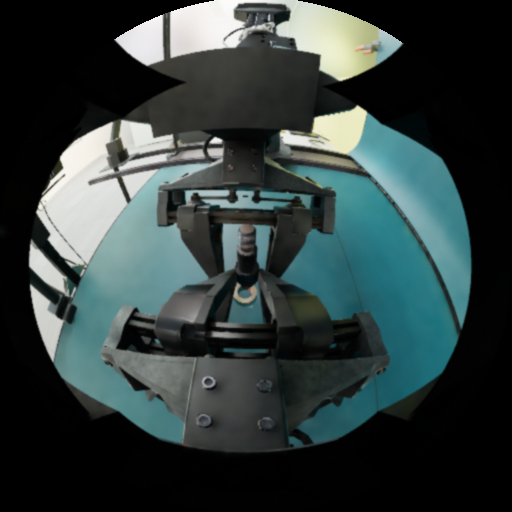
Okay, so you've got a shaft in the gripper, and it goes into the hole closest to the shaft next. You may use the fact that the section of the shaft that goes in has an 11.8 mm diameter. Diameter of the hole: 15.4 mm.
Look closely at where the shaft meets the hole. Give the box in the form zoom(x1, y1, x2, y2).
zoom(200, 240, 300, 340)
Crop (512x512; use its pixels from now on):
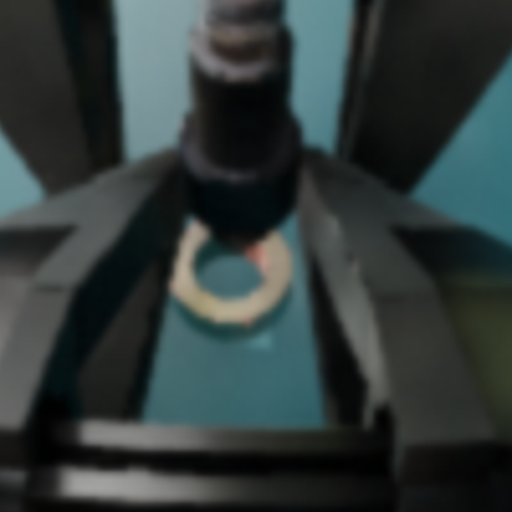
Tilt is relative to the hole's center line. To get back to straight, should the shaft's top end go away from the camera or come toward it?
Toward
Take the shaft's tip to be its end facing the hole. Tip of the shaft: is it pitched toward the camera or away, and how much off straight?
Toward, 2.3°
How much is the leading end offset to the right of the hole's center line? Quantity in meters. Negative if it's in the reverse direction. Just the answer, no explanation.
0.0021
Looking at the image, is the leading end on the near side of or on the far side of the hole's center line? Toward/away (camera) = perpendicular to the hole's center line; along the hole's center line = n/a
Near side
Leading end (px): [239, 225]
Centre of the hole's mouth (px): [230, 266]
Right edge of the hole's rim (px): [268, 264]
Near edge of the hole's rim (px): [231, 300]
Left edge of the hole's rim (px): [192, 267]
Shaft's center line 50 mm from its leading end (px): [239, 32]
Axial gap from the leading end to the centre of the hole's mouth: 0.0205 m
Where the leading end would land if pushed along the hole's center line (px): [241, 275]
